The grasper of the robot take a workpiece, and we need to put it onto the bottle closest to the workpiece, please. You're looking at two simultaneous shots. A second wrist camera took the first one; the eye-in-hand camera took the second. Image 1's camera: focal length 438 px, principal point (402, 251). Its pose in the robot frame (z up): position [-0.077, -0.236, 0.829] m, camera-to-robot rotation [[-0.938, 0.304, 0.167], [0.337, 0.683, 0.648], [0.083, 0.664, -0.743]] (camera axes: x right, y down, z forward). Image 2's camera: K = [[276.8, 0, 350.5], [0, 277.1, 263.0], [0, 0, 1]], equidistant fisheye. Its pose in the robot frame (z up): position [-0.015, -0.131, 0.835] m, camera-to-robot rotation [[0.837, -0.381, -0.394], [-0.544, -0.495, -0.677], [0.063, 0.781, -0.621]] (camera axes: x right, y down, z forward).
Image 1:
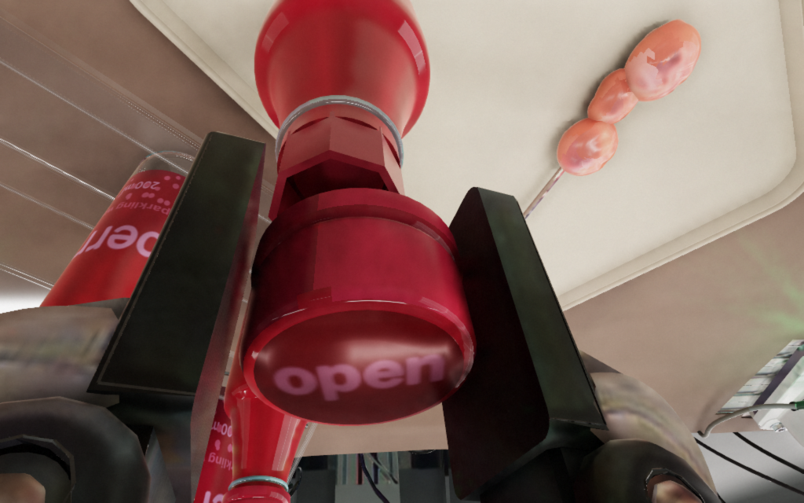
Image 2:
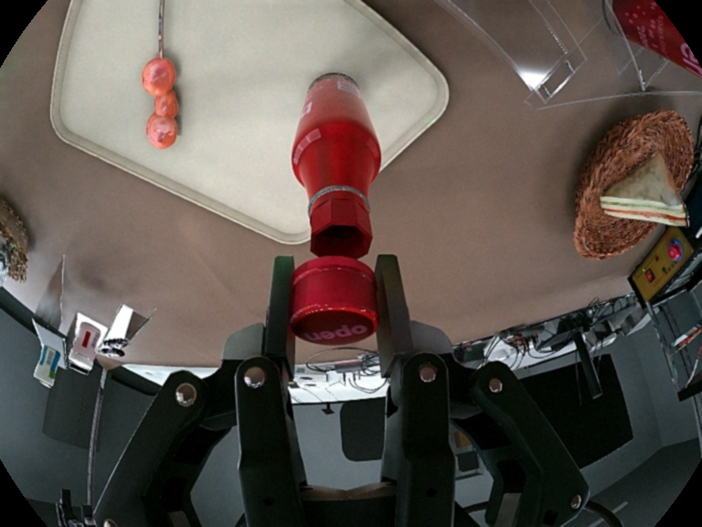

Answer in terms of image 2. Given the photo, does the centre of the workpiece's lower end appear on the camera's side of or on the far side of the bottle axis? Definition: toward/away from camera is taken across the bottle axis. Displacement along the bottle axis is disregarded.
Far side

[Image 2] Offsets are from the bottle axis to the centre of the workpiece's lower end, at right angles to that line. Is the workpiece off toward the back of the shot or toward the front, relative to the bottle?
Toward the back

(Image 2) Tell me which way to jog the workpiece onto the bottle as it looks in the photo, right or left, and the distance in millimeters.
Right, 3.2 millimeters

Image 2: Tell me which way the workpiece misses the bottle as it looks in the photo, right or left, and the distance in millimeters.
Left, 3.2 millimeters

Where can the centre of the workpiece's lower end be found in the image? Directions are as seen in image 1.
(359, 270)

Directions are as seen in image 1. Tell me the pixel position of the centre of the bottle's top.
(338, 211)

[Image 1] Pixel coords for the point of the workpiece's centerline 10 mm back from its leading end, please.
(360, 325)

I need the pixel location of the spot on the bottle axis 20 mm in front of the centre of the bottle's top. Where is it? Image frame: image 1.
(334, 296)

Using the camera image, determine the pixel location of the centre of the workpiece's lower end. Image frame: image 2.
(333, 284)

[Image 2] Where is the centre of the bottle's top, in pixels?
(340, 244)

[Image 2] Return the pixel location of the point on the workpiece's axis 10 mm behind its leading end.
(333, 309)

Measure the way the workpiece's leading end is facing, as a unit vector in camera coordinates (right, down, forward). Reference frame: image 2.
[-0.05, -0.77, 0.64]

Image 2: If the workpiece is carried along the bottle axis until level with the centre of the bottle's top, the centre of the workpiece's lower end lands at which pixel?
(332, 248)

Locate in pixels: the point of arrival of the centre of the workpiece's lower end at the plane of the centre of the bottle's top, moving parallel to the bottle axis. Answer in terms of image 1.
(358, 205)

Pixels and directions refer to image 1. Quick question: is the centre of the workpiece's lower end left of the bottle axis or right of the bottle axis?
Right

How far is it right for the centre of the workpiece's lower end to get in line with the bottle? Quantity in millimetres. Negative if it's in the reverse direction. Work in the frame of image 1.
-3.5

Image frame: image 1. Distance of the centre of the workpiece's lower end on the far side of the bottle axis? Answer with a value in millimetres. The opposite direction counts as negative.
-1.5

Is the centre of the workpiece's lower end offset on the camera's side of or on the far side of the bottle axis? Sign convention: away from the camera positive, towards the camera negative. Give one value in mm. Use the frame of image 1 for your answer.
-1.5
